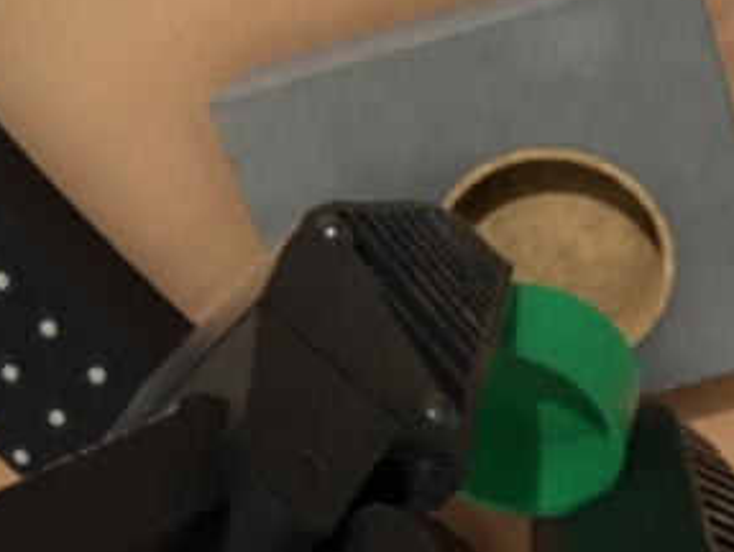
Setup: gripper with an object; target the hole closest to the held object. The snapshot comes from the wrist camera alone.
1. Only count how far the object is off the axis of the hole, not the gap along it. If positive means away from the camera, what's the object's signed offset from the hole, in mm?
+12.2 mm

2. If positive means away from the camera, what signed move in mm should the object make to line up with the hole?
-12.2 mm

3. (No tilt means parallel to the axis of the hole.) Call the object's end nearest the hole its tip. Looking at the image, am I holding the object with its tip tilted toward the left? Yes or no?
No

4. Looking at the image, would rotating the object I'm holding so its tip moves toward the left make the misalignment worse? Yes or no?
No

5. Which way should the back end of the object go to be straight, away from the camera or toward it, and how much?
Toward the camera, 11 degrees.

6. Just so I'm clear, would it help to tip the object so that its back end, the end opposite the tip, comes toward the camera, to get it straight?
Yes

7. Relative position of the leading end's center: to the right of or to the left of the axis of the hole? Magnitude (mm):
0.4 mm left

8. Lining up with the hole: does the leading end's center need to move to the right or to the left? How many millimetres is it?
0.4 mm right
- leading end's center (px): (533, 365)
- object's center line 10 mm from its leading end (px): (516, 410)
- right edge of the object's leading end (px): (640, 388)
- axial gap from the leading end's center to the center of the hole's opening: 7.5 mm
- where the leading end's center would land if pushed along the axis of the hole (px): (536, 340)
